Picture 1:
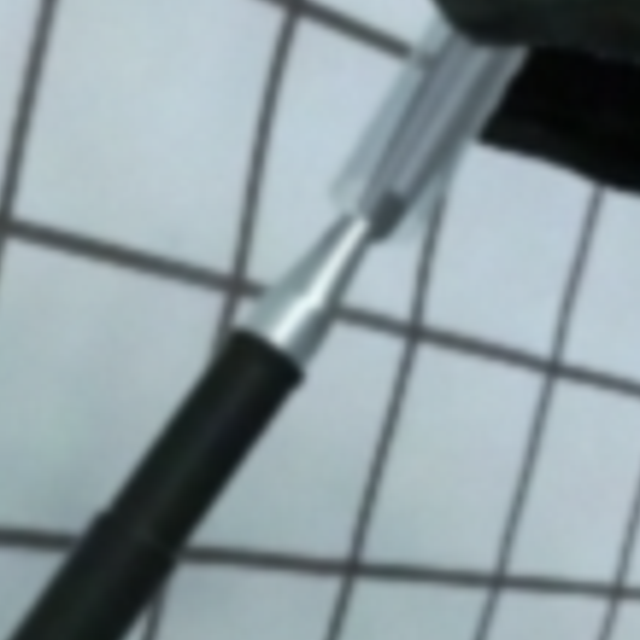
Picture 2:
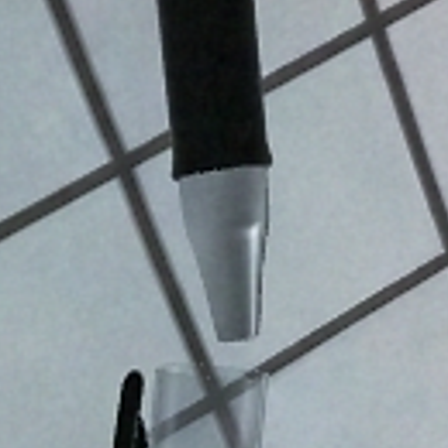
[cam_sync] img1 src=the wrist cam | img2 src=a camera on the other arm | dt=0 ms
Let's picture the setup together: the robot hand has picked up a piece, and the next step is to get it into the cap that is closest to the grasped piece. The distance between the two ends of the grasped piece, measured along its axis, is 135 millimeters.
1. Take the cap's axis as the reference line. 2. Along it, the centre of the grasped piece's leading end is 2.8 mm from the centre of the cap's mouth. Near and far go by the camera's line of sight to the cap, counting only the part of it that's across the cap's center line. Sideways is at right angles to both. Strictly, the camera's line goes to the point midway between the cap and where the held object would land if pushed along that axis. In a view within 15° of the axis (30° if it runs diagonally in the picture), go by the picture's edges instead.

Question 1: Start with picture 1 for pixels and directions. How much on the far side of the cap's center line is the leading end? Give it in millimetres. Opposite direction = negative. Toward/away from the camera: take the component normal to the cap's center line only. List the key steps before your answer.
Picture 1: leading end at [360, 221], cap at [374, 210]
Picture 2: leading end at [238, 341], cap at [211, 370]
Let g be the gap along the axis, d the offset away from picture 1's camera, and s the offset to the right in picture 1
s ≈ -0.6 mm
In picture 1 it looks 1.5 mm out along the axis: 0.87 g + 0.49 d = 1.5
In picture 2 it looks 2.1 mm across the axis (right is positive): -1.0 d - 0.06 s = 2.1
Solving: g = 2.9 mm, d = -2.1 mm
So: -2.1
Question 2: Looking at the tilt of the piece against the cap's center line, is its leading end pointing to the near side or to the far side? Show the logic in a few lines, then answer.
If it were straight, the piece would be seen about 61° from end-on
It's seen about 72° from end-on
Its back end leans 72 - 61 = 11° to the far side, so its leading end points to the near side
So: near side
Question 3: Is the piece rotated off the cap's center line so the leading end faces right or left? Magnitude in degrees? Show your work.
Leading end at [360, 221]
30 mm back along its center line: [179, 479]
If it were straight, that would be at [208, 479]
The difference has a component of 25.4 px left
At about 10.73 px/mm, that's 25.4 / 10.73 = 2.4 mm
Its back end leans asin(2.4 / 30) = 5° that way, so its leading end points right
So: right, 5°
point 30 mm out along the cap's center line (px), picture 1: [225, 464]
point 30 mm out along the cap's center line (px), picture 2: [242, 33]
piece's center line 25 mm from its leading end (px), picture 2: [211, 68]
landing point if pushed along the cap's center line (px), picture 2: [235, 372]
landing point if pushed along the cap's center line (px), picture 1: [374, 198]
